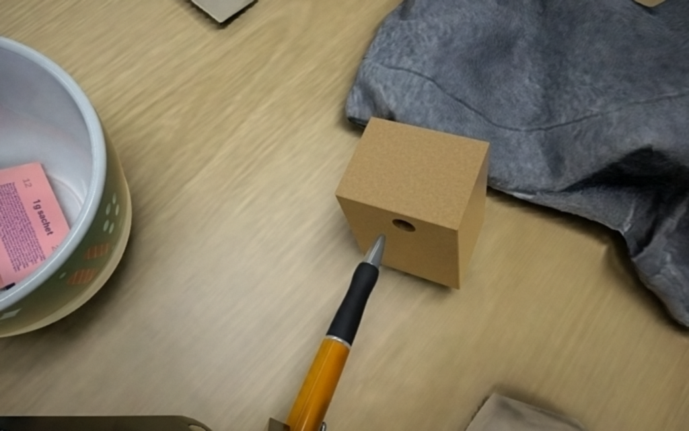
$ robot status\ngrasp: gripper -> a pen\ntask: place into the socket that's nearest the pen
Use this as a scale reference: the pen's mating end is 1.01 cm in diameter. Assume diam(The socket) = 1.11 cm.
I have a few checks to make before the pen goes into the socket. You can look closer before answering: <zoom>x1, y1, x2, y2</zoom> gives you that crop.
<zoom>320, 180, 480, 340</zoom>
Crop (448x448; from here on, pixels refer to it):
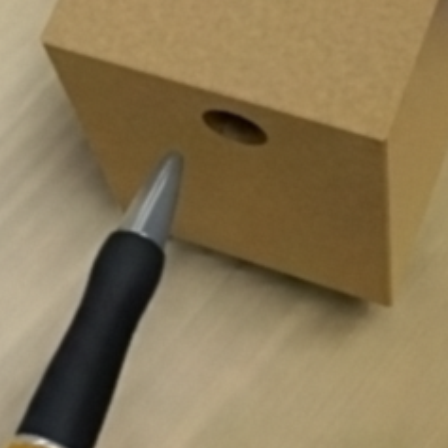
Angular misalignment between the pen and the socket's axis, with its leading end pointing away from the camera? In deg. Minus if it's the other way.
+11.5
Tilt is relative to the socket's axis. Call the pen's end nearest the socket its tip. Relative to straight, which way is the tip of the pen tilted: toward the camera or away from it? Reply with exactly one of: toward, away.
away
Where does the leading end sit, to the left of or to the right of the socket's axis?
left
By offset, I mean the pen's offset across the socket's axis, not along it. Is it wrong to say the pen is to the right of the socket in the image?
Yes
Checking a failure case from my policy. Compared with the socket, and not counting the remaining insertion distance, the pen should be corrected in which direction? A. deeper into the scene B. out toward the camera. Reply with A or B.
A
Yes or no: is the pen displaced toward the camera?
Yes
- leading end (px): x=176, y=154
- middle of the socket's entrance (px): x=234, y=127
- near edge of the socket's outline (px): x=240, y=115
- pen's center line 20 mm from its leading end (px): x=131, y=260
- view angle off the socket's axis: 68.4°
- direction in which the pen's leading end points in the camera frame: [0.37, -0.77, 0.52]
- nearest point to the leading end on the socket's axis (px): x=214, y=175
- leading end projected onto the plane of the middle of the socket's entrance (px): x=196, y=107
